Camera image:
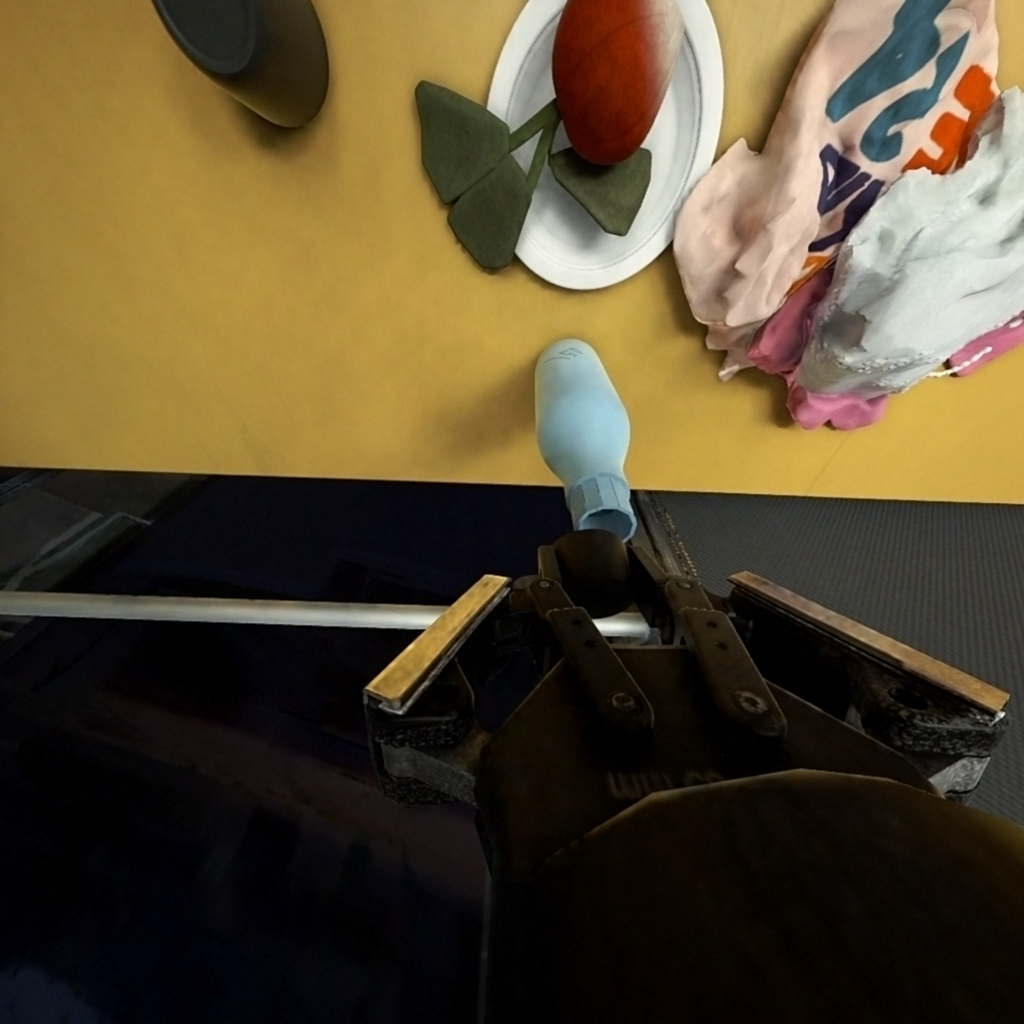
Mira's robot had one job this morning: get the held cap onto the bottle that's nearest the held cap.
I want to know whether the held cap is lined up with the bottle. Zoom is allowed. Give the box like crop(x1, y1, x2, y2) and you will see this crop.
crop(490, 440, 650, 600)
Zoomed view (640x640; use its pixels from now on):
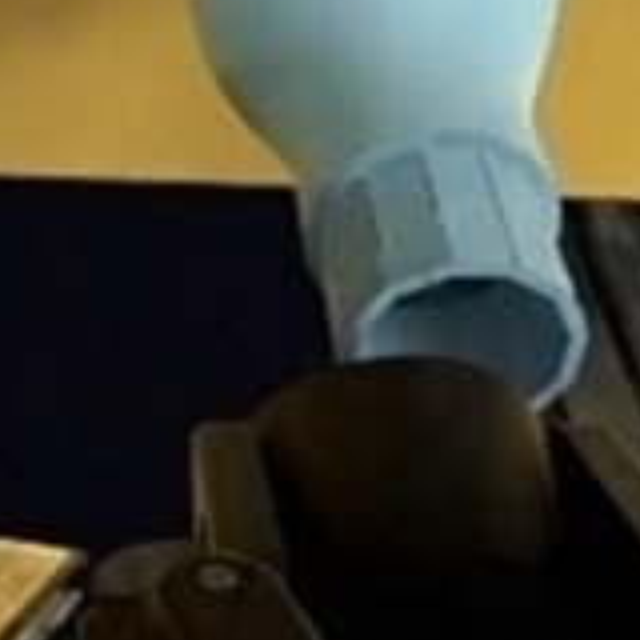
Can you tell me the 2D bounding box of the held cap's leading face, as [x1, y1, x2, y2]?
[238, 354, 540, 538]
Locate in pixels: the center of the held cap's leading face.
(387, 453)
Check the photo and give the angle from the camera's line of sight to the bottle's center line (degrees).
45°
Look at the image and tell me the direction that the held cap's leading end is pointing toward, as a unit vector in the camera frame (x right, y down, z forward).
[0.02, -0.70, 0.71]
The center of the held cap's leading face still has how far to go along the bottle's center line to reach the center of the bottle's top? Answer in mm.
13.0 mm
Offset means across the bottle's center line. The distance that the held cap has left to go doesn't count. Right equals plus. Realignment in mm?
11.8 mm
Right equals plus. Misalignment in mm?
-11.8 mm
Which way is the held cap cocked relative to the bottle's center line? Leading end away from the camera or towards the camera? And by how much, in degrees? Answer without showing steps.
towards, 4°
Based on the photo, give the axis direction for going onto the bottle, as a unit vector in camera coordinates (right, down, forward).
[0.03, -0.65, 0.76]
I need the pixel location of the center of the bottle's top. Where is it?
(461, 356)
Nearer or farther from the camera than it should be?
farther
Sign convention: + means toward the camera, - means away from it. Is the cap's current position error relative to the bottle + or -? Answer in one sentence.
The error is -.
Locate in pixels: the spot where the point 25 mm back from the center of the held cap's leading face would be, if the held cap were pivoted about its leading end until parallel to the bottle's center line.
(418, 618)
